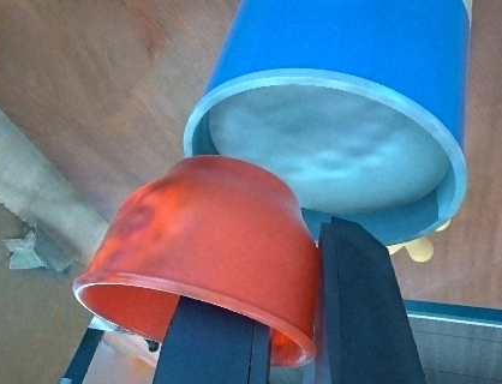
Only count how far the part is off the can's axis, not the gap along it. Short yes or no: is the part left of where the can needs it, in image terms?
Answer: Yes
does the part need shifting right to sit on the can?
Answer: yes
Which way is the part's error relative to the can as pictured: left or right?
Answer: Left
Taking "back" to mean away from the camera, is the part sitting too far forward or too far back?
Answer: too far forward
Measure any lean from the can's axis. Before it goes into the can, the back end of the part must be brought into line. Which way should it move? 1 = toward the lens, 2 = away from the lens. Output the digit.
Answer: 1
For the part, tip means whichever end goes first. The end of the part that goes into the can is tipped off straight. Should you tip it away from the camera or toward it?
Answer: away
